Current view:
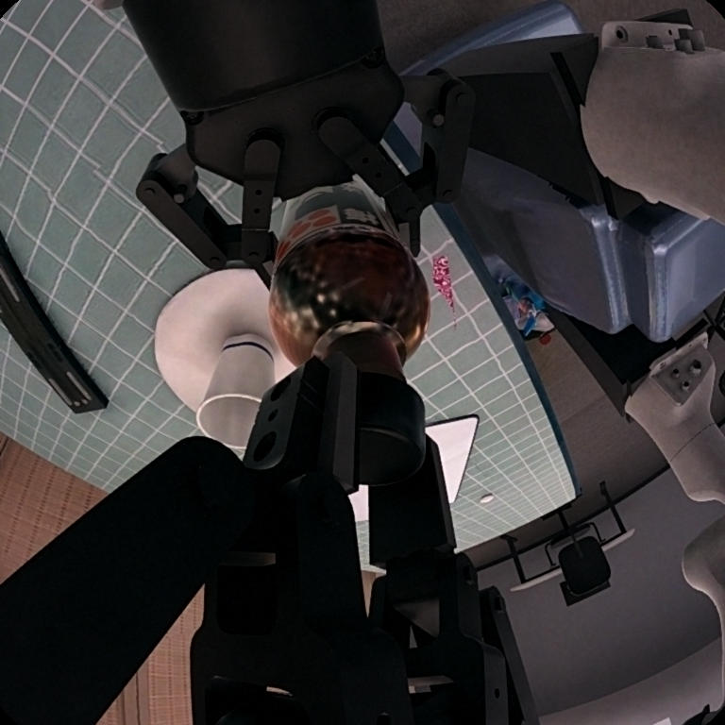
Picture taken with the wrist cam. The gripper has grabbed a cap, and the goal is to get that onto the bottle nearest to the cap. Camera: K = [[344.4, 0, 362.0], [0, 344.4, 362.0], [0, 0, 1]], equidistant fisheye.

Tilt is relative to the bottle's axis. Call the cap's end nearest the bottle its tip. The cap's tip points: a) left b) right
b

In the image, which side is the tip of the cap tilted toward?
Right

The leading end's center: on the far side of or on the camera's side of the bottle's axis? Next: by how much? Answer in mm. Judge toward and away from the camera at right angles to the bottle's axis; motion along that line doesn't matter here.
0 mm

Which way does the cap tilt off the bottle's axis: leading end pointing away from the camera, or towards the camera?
Away

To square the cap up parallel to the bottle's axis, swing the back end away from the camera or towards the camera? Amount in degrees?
Away, 3 degrees

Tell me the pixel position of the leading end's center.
[370, 410]

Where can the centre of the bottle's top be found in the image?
[365, 394]

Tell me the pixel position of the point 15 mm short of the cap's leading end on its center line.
[365, 455]

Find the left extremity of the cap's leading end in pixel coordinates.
[318, 411]

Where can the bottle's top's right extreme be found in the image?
[407, 385]

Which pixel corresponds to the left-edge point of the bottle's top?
[323, 402]

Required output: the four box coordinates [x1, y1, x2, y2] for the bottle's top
[323, 362, 407, 420]

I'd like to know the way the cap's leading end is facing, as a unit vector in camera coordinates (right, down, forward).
[0.10, -0.67, 0.74]

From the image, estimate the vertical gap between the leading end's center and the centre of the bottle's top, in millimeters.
6 mm

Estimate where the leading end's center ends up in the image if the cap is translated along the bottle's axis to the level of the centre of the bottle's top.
[367, 394]

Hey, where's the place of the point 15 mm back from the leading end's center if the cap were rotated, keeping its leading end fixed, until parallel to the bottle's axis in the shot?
[379, 455]

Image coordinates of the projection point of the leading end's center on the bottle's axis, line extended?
[369, 410]
